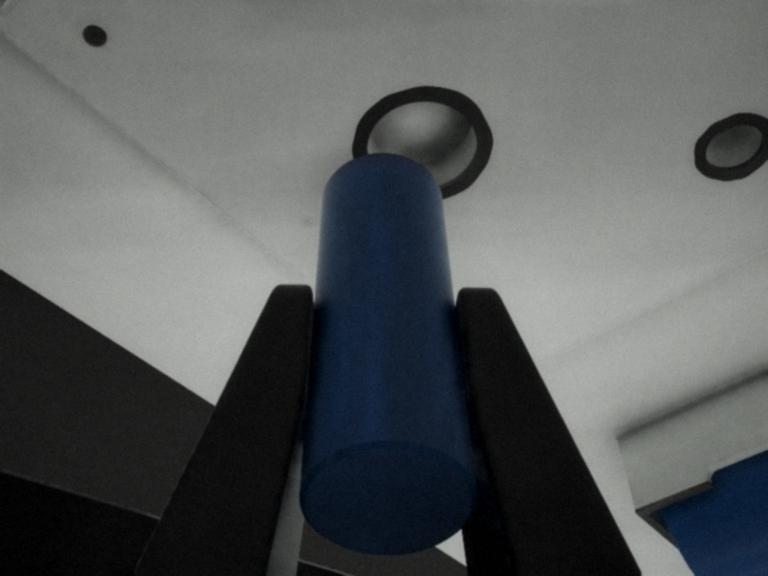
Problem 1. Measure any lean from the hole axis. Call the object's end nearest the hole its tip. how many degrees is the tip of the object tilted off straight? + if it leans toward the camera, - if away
-6°
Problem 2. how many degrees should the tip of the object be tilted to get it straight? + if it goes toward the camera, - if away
+6°
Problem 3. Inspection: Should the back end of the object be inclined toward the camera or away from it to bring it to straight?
The back end should be inclined 6° away from the camera.
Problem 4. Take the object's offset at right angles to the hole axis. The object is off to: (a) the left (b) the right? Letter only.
a
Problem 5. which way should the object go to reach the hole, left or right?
right
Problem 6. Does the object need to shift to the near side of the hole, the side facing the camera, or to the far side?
far
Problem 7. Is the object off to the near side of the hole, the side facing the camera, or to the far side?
near
